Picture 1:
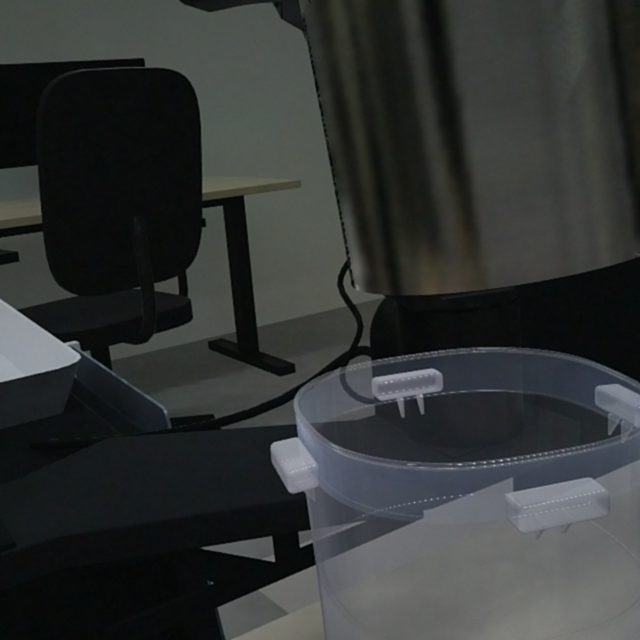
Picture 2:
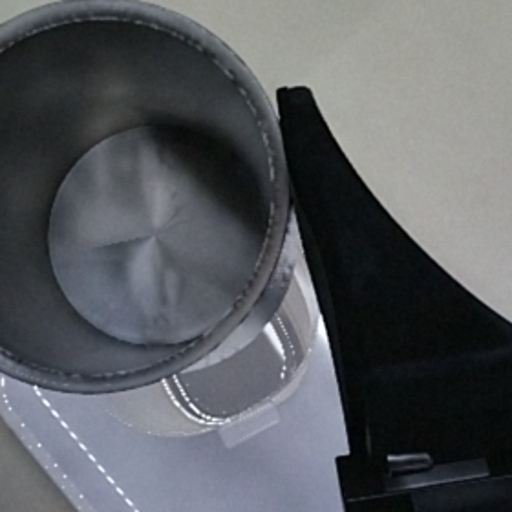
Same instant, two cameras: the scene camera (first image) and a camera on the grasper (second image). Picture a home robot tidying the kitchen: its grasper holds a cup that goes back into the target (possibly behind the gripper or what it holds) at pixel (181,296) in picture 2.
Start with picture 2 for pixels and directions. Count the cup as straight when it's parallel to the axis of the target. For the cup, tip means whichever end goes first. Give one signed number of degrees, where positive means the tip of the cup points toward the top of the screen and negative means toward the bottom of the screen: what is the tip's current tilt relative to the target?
6
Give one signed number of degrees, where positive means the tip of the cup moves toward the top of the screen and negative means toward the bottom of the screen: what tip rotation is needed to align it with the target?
-6
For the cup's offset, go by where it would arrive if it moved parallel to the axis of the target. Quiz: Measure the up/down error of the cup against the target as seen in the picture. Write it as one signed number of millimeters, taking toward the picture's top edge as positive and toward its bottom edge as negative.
+9.8 mm
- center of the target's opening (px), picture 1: (468, 395)
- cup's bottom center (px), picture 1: (507, 255)
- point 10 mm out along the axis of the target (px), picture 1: (466, 353)
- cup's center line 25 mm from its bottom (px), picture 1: (490, 140)
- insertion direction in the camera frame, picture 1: [0.08, 0.97, 0.23]
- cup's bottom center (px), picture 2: (164, 240)
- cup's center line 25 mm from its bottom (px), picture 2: (146, 228)
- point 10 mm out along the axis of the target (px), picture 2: (176, 290)
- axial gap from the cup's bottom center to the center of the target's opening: 32.0 mm
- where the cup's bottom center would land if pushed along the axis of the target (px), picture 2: (181, 263)
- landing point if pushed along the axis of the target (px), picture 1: (512, 394)
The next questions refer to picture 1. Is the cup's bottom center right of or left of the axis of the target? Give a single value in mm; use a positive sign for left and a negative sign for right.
-9.8
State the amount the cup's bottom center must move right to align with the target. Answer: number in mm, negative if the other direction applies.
-9.8
